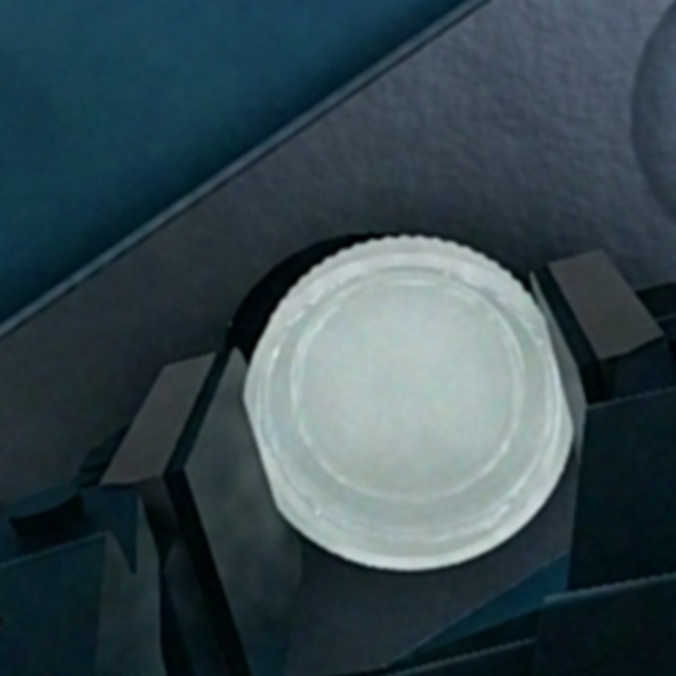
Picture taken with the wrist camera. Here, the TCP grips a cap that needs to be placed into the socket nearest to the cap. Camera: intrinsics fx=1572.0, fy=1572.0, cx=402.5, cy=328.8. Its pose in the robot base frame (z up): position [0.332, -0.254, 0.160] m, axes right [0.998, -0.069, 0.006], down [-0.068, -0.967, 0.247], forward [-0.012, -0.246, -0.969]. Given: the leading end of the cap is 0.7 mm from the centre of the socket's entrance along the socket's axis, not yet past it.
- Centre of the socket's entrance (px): x=373, y=385
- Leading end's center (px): x=407, y=382
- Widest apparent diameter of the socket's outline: 310 px
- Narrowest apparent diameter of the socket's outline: 296 px
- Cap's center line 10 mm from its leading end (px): x=408, y=412
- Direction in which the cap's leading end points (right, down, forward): [-0.01, -0.24, 0.97]
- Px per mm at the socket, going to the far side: 9.9
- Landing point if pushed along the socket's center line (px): x=407, y=380
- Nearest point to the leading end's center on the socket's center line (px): x=373, y=387
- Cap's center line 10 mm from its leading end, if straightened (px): x=408, y=412
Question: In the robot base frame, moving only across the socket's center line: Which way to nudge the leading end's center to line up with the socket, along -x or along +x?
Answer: -x
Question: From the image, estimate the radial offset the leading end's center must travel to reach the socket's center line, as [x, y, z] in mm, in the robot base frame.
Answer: [-3.3, -0.3, 0.0]
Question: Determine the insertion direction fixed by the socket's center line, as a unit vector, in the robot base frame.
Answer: [0.00, 0.00, -1.00]
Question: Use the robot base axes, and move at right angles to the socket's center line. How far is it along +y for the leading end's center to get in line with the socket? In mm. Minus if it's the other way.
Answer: -0.3
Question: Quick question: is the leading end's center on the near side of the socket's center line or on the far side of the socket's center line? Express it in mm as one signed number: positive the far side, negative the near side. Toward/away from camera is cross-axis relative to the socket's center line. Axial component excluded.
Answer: -0.6
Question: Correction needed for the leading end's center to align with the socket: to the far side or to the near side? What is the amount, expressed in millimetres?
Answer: 0.6 mm to the far side
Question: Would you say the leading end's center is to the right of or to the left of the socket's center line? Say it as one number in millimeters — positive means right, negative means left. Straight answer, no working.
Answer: 3.3
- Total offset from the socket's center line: 3.4 mm
